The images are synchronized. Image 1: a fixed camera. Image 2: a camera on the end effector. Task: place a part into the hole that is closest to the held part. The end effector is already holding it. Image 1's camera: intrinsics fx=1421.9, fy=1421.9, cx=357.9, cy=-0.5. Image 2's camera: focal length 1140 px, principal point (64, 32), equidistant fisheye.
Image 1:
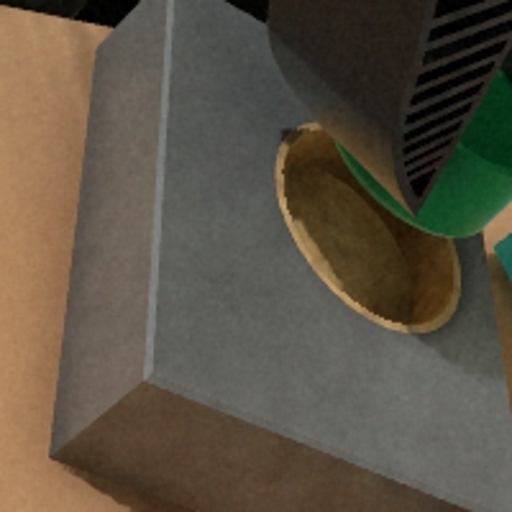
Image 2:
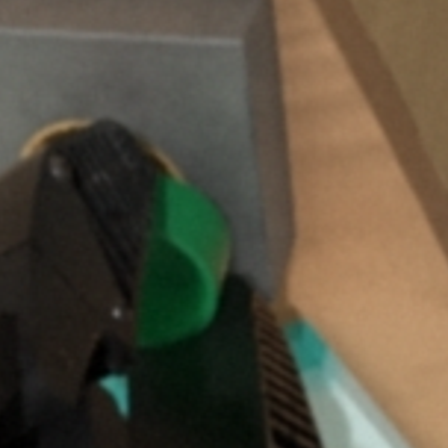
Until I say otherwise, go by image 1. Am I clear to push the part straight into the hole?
No. Tilt the part's back end 5.8° toward the bottom of the picture and 2.9° nearer to the camera, pivoting on its leading end. Move the part 3.9 mm toward the bottom of the picture and 10.1 mm nearer to the camera. Then push it straight in.

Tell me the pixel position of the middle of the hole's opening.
(371, 223)

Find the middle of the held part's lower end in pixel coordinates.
(404, 161)

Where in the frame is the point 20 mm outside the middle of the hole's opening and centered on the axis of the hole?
(465, 147)

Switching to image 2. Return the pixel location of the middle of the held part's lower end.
(150, 231)

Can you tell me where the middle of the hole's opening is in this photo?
(104, 195)

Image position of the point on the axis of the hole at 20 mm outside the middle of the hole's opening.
(65, 267)

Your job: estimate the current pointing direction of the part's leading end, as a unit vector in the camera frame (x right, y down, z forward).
[0.28, -0.50, 0.82]

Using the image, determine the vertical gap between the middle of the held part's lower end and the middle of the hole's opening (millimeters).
4.7 mm

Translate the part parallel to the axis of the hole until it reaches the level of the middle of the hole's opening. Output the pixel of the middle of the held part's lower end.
(158, 214)

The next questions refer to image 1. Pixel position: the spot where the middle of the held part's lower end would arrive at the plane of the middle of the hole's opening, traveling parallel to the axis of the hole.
(383, 178)

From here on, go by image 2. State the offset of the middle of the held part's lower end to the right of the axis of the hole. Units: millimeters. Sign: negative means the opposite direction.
10.7
